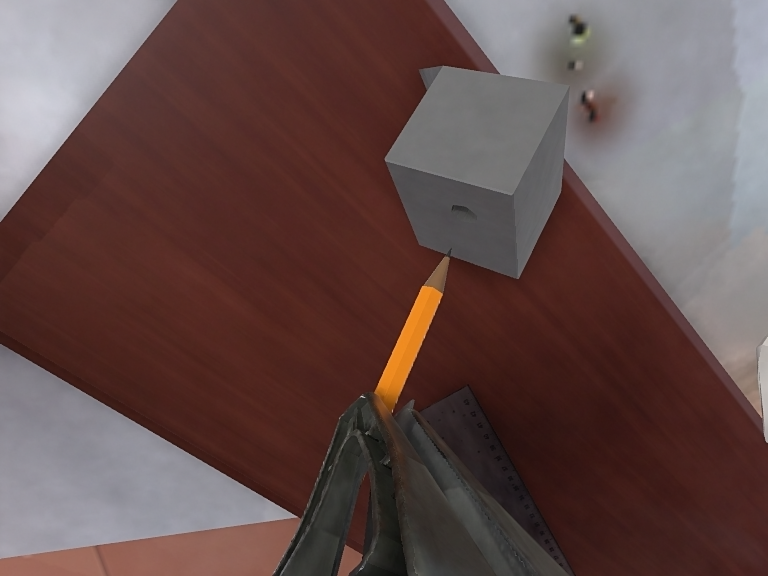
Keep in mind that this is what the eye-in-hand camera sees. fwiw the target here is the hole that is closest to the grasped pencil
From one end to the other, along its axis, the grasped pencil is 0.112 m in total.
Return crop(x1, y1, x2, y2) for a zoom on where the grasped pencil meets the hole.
crop(370, 180, 520, 330)
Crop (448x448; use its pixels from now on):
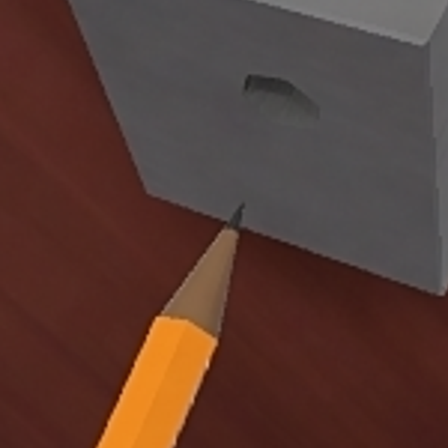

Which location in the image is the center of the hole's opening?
(280, 102)

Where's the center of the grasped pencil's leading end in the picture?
(243, 202)

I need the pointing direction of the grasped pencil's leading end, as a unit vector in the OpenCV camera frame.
[0.41, -0.85, 0.34]

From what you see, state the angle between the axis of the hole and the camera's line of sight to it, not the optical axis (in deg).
62°

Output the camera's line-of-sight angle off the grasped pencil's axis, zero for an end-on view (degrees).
63°

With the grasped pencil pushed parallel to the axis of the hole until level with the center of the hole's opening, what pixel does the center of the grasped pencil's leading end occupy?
(290, 116)

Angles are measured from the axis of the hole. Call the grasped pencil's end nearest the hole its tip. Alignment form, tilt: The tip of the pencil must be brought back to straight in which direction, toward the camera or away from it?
The tip must be brought back 4° toward the camera.

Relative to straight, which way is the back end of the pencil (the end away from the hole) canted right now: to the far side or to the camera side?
Camera side

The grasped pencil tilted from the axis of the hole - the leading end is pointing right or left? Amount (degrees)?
left, 4°

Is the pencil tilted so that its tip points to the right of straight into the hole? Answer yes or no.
no

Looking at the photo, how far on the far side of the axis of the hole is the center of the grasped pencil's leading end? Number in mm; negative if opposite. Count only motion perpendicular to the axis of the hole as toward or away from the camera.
2.0
